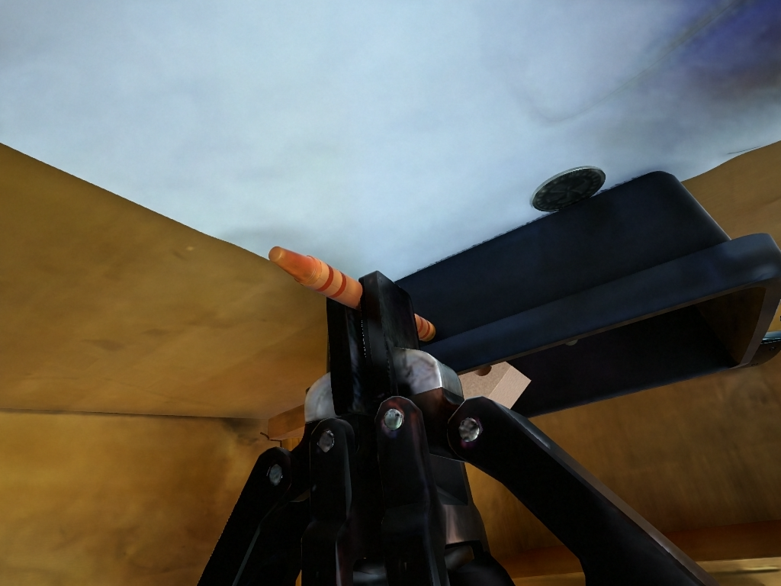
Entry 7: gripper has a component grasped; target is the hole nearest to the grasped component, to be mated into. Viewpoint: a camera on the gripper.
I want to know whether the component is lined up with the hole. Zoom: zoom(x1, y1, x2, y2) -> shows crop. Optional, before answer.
zoom(410, 300, 520, 410)
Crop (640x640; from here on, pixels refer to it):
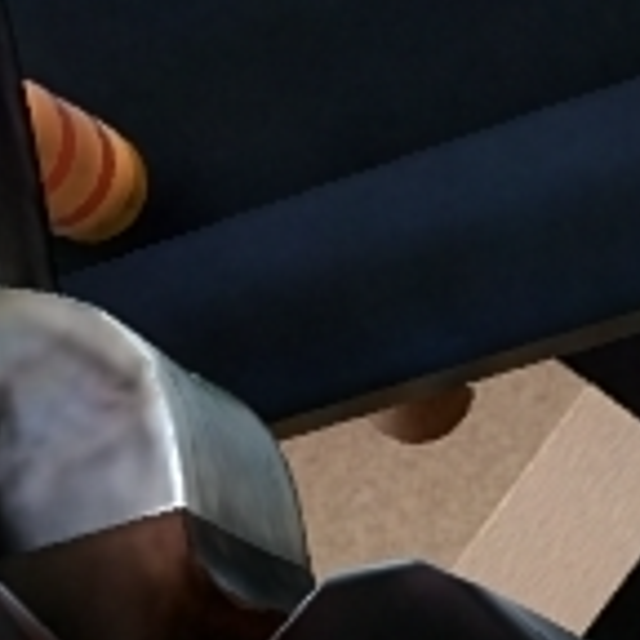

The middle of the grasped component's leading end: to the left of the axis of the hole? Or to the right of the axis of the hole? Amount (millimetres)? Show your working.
Leading end at (95, 187), hole at (414, 383)
Gap along the axis ≈ 65.3 mm
Pushed straight in, it lands at (397, 374)
Its miss has a component of 17.2 px to the left
Scale that way ≈ 11.39 px/mm
Offset = 17.2 / 11.39 = 1.5 mm
Final answer: left, 1.5 mm

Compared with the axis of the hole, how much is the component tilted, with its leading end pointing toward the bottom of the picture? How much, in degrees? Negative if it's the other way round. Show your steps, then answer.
Leading end at (95, 187)
10 mm back along its center line: (30, 154)
If it were straight, that would be at (33, 148)
The difference has a component of 5.2 px toward the bottom of the picture
At about 15.27 px/mm, that's 5.2 / 15.27 = 0.3 mm
Its back end leans asin(0.3 / 10) = 2° that way, so its leading end points toward the top of the picture
Final answer: -2

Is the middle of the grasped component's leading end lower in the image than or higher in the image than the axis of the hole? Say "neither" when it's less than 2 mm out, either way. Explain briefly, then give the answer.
Leading end at (95, 187), hole at (414, 383)
Gap along the axis ≈ 65.3 mm
Pushed straight in, it lands at (397, 374)
Its miss has a component of 10.8 px toward the top of the picture
Scale that way ≈ 11.59 px/mm
Offset = 10.8 / 11.59 = 0.9 mm
Final answer: neither

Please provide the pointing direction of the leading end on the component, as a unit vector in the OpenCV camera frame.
[0.47, 0.28, 0.83]

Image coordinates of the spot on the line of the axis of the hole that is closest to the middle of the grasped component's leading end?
(117, 198)
